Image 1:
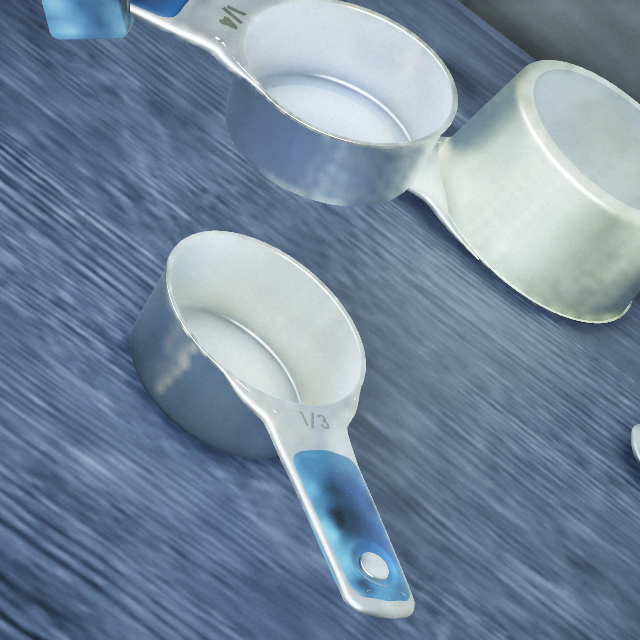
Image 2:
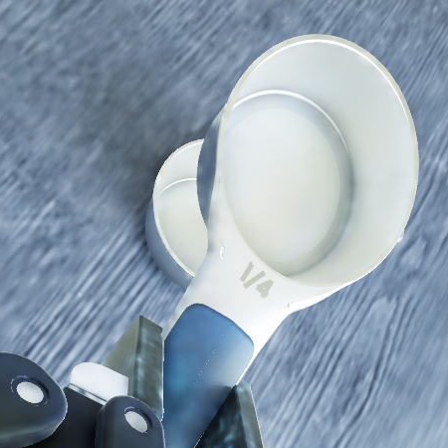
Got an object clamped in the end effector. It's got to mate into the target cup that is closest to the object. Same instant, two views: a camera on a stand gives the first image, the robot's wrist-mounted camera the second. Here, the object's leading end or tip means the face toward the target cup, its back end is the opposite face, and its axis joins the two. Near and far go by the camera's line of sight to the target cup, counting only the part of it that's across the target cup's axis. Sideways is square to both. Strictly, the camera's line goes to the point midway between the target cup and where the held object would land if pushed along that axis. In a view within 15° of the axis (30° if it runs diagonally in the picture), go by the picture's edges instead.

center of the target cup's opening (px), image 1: (267, 317)
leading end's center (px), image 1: (321, 140)
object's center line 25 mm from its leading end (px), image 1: (349, 69)
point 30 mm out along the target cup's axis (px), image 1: (324, 247)
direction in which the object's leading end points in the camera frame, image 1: [-0.30, 0.70, 0.64]
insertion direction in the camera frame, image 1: [-0.53, 0.64, 0.55]
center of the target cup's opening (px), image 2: (226, 213)
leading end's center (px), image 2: (278, 188)
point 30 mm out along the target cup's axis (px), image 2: (260, 182)
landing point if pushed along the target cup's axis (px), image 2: (206, 248)
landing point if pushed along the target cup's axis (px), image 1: (212, 280)
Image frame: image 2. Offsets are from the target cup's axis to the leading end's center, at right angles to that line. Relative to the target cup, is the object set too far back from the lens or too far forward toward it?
Too far forward toward the lens, 18.1 mm.
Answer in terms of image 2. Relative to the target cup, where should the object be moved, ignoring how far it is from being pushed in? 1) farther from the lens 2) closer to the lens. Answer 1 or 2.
1
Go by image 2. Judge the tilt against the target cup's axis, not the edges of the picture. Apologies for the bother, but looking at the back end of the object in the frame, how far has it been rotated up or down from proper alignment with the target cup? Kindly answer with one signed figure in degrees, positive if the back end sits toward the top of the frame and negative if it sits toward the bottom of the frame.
-9°
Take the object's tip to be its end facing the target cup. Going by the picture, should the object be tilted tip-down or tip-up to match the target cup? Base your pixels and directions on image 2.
tip-down
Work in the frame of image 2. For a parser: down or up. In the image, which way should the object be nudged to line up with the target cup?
up
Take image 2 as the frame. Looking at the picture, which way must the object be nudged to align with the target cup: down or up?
Up
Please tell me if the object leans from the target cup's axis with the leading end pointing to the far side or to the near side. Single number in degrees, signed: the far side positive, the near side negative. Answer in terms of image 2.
11
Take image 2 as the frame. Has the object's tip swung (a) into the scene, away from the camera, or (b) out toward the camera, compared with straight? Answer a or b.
a
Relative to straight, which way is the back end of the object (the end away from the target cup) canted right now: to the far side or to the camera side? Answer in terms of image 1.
Camera side
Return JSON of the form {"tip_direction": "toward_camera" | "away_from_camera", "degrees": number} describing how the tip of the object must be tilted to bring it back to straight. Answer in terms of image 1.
{"tip_direction": "toward_camera", "degrees": 7}
